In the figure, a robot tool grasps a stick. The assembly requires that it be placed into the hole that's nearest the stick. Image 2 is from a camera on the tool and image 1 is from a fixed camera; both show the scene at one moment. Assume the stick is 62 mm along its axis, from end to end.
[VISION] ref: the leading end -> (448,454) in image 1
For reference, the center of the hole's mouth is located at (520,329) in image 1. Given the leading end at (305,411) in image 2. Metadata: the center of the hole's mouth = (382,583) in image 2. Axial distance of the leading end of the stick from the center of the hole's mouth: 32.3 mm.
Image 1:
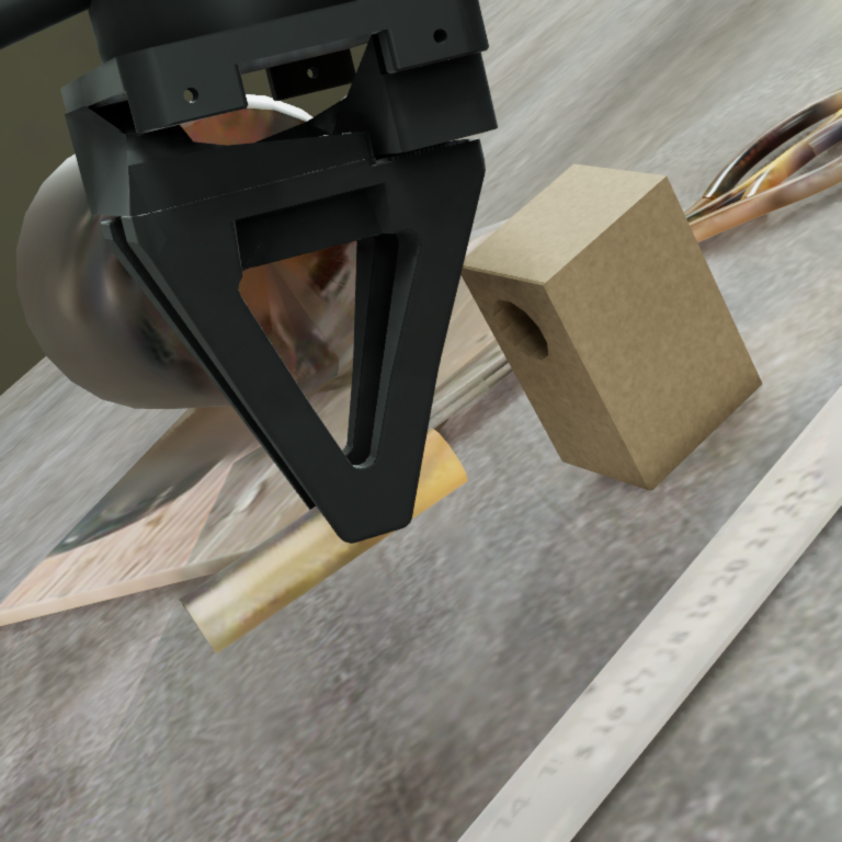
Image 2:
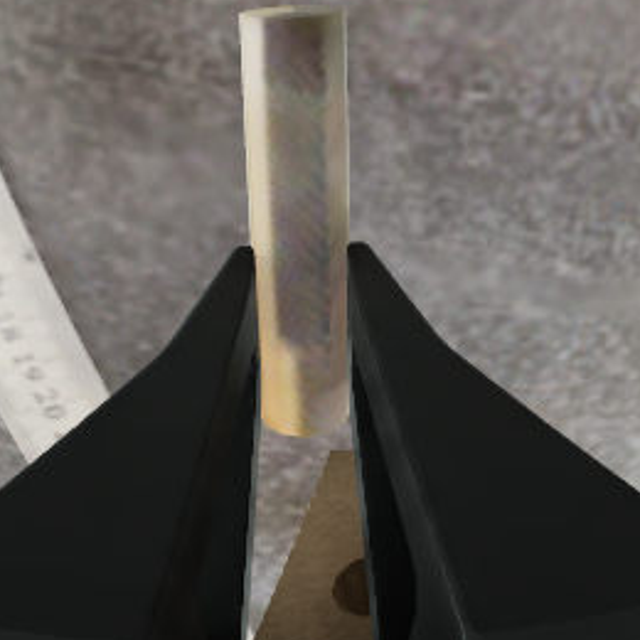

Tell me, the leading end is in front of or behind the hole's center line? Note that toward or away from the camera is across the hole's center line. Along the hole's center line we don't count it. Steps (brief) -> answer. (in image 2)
Image 2: leading end at (305,411), hole at (382,583)
Image 1: leading end at (448,454), hole at (520,329)
Let g be the gap along the axis, d the offset away from image 2's camera, and s the offset to the right in image 2
s ≈ -4.8 mm
In image 2 it looks 29.3 mm out along the axis: 0.73 g + 0.69 d + 0.02 s = 29.3
In image 1 it looks 9.4 mm across the axis (down is positive): 0.98 d - 0.18 s = 9.4
Solving: g = 32.0 mm, d = 8.7 mm
Final answer: behind
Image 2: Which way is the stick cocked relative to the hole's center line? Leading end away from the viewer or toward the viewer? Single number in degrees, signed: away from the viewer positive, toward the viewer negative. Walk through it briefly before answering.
If it were straight, the stick would be seen about 60° from end-on
It's seen about 55° from end-on
Its back end leans 60 - 55 = 5° toward the viewer, so its leading end points away from the viewer
Final answer: 5
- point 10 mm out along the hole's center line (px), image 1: (487,358)
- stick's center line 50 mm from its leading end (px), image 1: (247,592)
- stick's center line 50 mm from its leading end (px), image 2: (293,100)
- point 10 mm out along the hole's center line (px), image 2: (371,541)
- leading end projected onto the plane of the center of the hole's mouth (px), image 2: (345,558)
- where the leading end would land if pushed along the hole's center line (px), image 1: (554,358)
